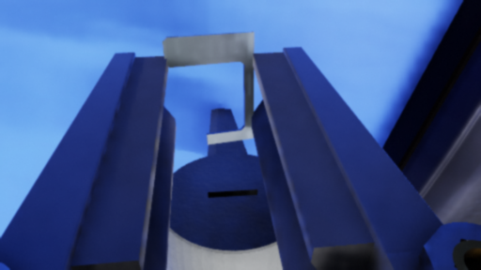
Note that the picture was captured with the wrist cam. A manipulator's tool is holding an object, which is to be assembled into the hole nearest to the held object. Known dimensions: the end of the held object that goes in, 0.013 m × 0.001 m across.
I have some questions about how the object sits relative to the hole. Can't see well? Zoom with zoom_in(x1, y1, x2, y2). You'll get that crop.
zoom_in(80, 0, 350, 270)
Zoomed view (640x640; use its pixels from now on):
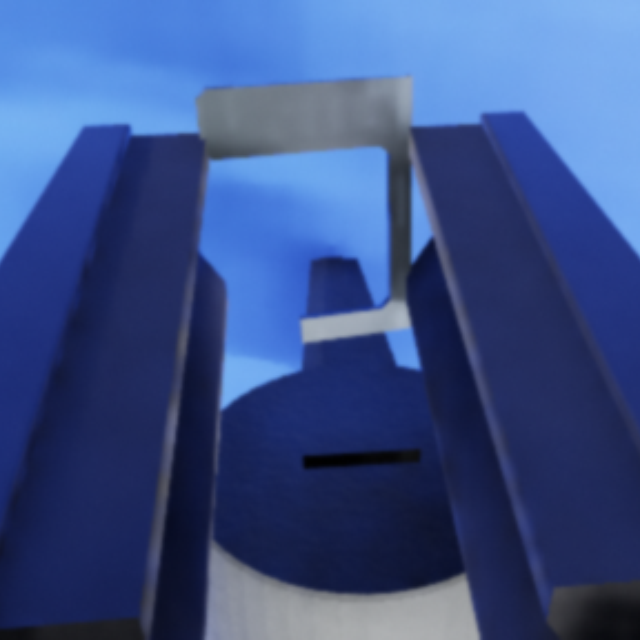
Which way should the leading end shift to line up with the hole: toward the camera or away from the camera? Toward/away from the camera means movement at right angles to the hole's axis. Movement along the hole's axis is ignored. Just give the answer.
toward
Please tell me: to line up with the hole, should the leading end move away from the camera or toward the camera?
toward
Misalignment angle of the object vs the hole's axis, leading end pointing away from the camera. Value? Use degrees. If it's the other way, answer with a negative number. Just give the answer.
-4
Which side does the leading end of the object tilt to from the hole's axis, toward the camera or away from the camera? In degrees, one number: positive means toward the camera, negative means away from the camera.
4
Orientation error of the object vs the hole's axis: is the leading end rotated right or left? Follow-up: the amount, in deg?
right, 1°
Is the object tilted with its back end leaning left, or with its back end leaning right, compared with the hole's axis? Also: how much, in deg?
left, 1°
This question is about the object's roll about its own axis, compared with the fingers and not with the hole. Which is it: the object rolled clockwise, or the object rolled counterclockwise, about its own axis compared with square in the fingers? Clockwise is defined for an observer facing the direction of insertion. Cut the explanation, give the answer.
counterclockwise
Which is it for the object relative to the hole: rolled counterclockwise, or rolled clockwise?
counterclockwise
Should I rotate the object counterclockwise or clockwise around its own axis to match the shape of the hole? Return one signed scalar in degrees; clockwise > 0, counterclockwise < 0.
10
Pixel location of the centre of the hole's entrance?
(363, 458)
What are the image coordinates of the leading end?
(356, 333)
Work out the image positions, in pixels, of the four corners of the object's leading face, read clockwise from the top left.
(300, 339), (408, 324), (410, 328), (302, 343)
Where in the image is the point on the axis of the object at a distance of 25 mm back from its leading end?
(350, 118)
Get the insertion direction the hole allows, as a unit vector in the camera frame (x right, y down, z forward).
[-0.01, 0.86, 0.51]
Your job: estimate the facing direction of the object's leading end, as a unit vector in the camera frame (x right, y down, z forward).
[0.01, 0.89, 0.45]
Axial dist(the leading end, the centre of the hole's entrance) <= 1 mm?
no
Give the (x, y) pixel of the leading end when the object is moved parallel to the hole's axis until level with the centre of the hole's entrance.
(356, 434)
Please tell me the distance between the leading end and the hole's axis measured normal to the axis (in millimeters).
4.8 mm
